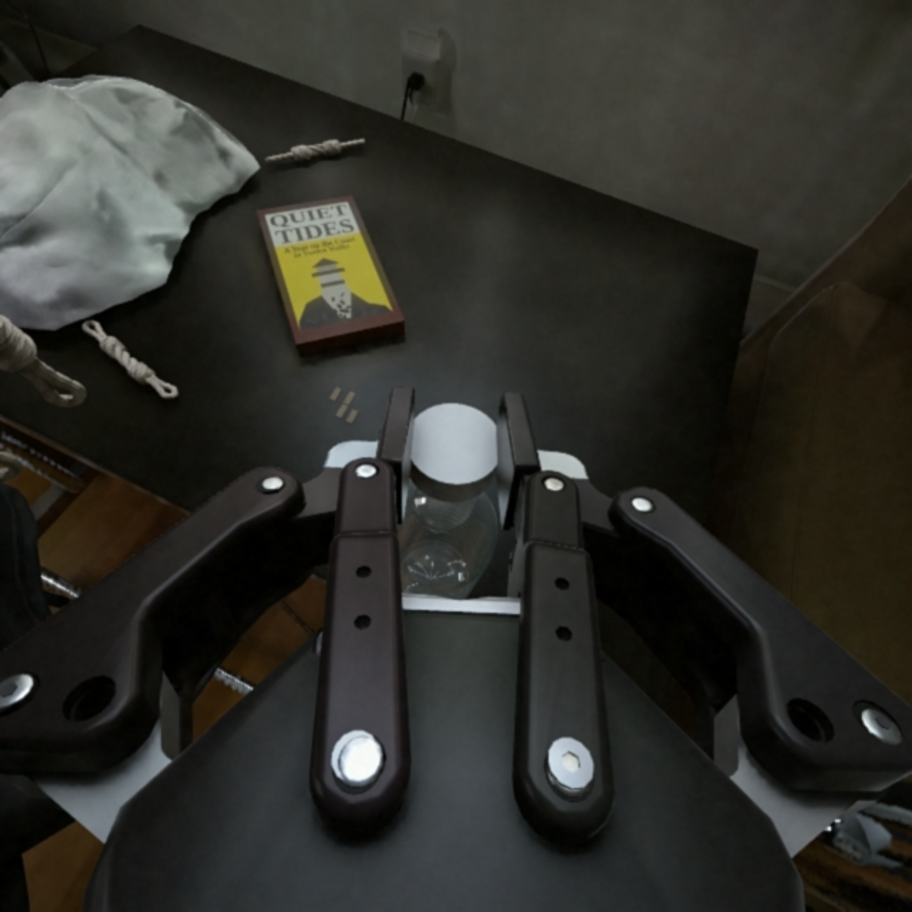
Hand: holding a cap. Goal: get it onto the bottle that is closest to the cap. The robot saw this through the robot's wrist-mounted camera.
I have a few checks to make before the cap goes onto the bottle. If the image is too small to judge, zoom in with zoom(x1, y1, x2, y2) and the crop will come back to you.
zoom(340, 360, 560, 580)
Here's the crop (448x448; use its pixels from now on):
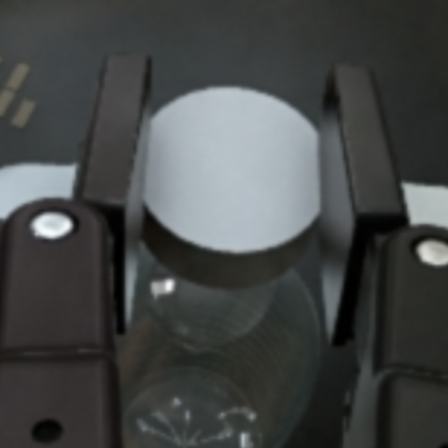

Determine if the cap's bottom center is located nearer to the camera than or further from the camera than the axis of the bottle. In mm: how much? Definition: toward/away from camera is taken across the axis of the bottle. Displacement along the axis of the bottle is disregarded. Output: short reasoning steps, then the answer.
Bottom at (226, 206), bottle at (214, 271)
Gap along the axis ≈ 41.0 mm
Pushed straight on, it lands at (211, 293)
Its miss has a component of 21.7 px nearer to the camera
Scale that way ≈ 4.69 px/mm
Offset = 21.7 / 4.69 = 4.6 mm
Answer: Nearer, 4.6 mm

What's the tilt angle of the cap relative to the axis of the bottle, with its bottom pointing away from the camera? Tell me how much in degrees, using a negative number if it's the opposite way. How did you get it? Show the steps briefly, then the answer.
If it were straight, the cap would be seen about 25° from end-on
It's seen about 32° from end-on
Its upper end leans 32 - 25 = 7° further from the camera, so its bottom points nearer to the camera
Answer: -7

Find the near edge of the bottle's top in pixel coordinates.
(204, 331)

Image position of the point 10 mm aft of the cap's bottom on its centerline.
(231, 172)

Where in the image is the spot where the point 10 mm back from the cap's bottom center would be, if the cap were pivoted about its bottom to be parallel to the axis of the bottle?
(230, 179)
